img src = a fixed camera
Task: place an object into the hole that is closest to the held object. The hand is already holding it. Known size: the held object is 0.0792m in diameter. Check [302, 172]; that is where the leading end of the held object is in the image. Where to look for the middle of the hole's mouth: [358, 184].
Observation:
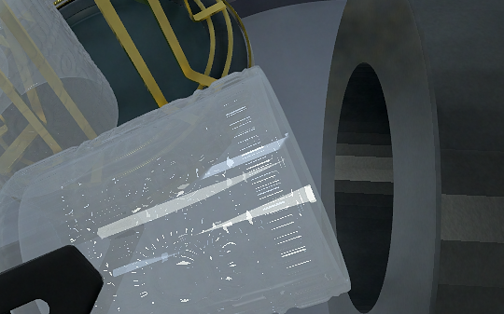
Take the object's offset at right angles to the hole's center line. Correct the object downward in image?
Yes

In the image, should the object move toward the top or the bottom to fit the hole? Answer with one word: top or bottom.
bottom

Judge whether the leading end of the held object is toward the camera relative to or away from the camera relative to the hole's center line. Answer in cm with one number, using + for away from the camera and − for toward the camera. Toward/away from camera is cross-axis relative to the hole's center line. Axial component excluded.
-0.6

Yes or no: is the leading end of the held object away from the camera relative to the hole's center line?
no

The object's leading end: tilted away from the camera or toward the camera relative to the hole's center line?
toward

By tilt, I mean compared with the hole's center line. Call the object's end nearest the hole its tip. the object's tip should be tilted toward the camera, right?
no
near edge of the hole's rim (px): [393, 186]
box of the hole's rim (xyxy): [334, 62, 393, 313]
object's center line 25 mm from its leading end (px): [232, 199]
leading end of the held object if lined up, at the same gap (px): [300, 181]
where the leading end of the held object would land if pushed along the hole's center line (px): [362, 175]
